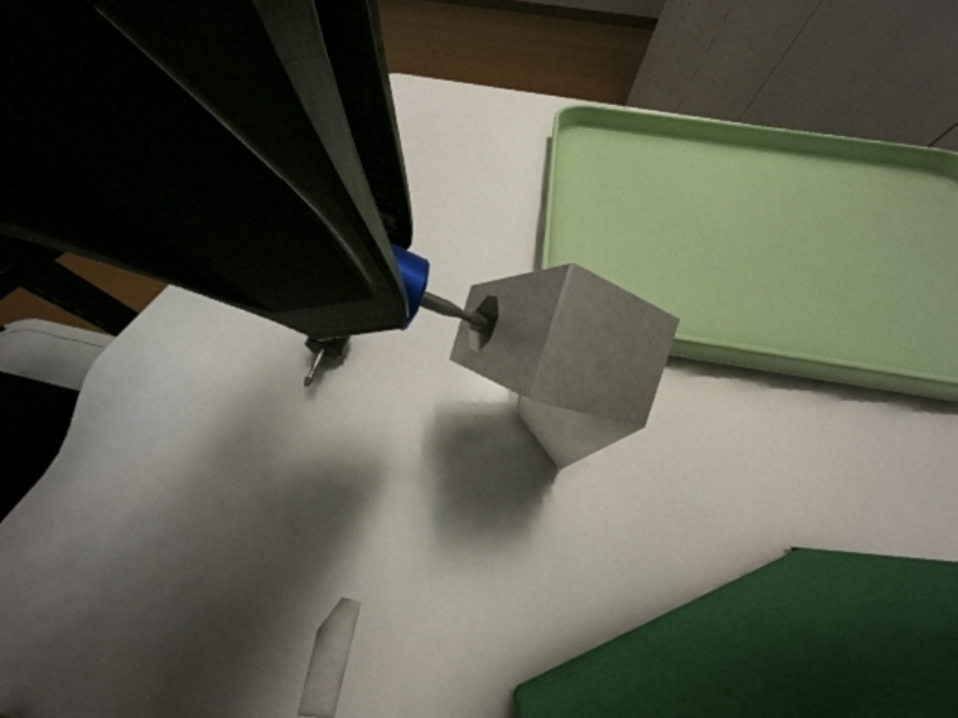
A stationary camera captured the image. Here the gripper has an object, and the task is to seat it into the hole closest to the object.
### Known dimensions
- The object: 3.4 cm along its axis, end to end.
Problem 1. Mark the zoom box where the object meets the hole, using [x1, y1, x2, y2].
[360, 260, 530, 430]
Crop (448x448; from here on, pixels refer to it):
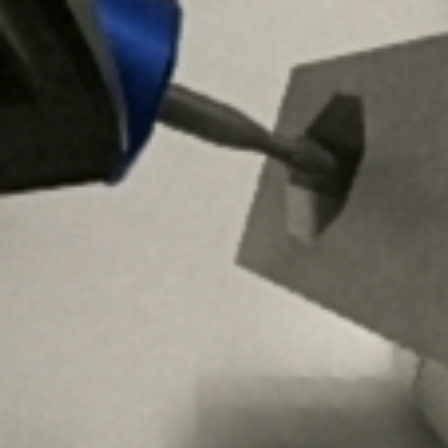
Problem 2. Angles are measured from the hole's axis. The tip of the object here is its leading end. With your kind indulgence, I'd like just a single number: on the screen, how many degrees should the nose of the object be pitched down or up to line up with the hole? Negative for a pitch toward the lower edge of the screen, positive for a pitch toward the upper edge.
+2°
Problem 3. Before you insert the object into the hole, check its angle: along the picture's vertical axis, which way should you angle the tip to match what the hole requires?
Up
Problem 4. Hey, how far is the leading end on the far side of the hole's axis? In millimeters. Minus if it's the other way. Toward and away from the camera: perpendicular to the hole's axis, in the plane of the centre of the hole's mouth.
-4.1
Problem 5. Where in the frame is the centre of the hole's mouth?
(322, 167)
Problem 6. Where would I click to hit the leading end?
(331, 168)
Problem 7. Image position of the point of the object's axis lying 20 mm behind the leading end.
(143, 94)
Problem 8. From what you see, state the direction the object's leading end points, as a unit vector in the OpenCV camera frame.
[0.86, 0.28, 0.43]
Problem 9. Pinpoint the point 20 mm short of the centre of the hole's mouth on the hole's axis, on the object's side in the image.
(141, 105)
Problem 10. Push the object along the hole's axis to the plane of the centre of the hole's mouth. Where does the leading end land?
(339, 170)
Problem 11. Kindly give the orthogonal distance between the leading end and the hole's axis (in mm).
4.1 mm
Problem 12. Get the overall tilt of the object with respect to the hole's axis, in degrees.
2°
